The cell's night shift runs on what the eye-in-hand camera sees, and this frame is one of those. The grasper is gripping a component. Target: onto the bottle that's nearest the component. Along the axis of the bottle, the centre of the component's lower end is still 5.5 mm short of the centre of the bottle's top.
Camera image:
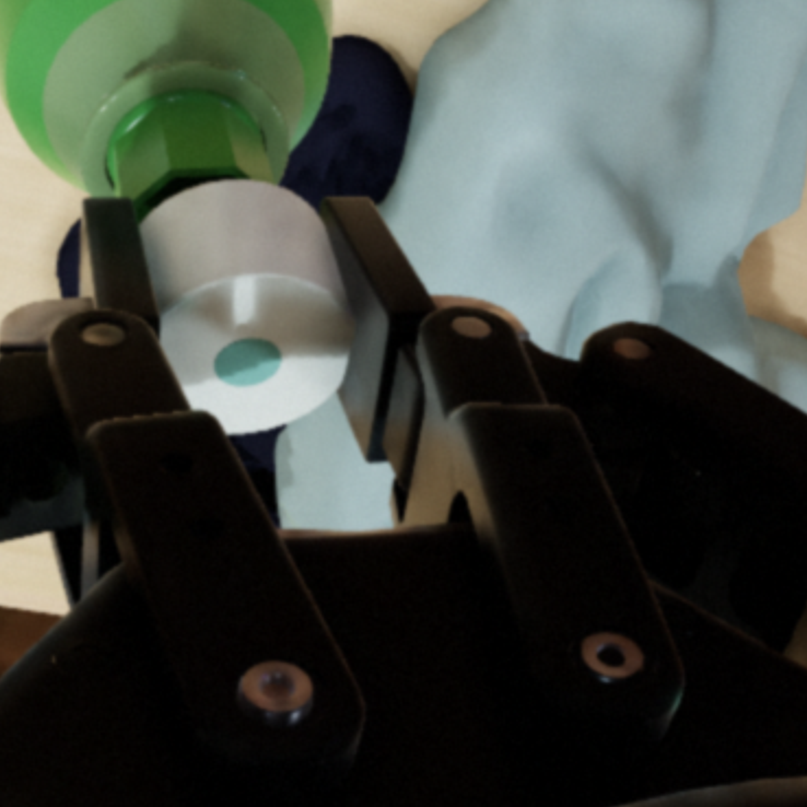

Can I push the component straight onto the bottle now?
Not yet. Move the component 2.8 mm left and 1.6 mm toward the camera. Then slide it straight on.
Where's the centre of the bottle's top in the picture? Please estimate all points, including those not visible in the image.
(200, 231)
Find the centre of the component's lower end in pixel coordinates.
(226, 259)
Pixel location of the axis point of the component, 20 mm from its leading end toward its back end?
(247, 359)
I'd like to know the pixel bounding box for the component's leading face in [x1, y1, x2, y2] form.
[122, 176, 328, 333]
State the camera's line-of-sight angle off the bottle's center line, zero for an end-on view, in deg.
40°
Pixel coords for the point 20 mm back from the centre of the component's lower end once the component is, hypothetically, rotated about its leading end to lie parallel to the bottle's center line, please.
(247, 358)
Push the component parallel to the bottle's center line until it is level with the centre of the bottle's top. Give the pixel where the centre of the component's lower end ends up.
(221, 235)
